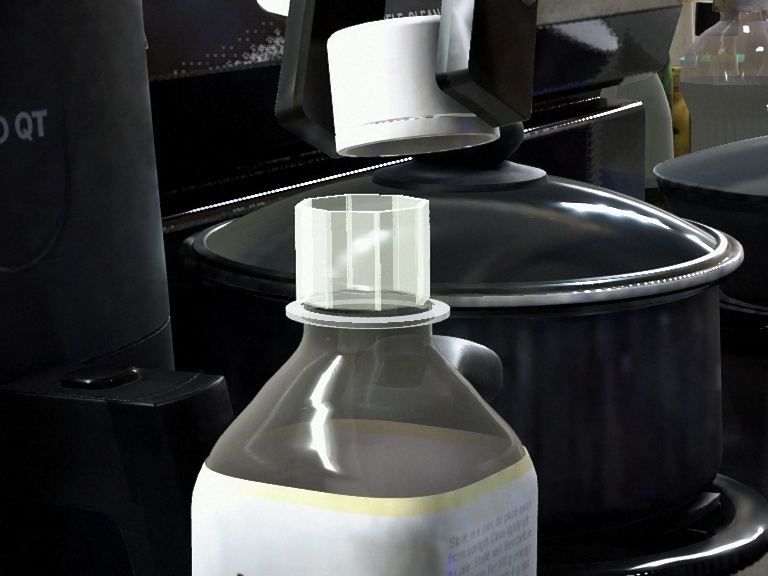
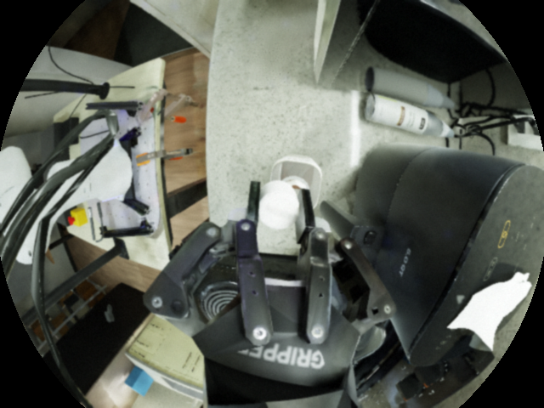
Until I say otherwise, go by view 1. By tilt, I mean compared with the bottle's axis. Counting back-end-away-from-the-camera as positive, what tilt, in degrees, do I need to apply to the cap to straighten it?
-11 degrees
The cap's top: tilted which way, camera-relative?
Away from the camera.
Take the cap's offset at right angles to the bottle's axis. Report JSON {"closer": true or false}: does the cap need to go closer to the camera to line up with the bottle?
{"closer": false}
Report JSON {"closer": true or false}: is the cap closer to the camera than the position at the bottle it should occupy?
{"closer": true}
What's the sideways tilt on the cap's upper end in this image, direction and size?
Left, 5°
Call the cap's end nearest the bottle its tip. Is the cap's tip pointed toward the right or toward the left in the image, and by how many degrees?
Toward the right, 5°
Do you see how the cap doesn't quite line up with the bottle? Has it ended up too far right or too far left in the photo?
It's ended up too far right.
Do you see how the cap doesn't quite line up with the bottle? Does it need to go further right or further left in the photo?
It needs to go further left.
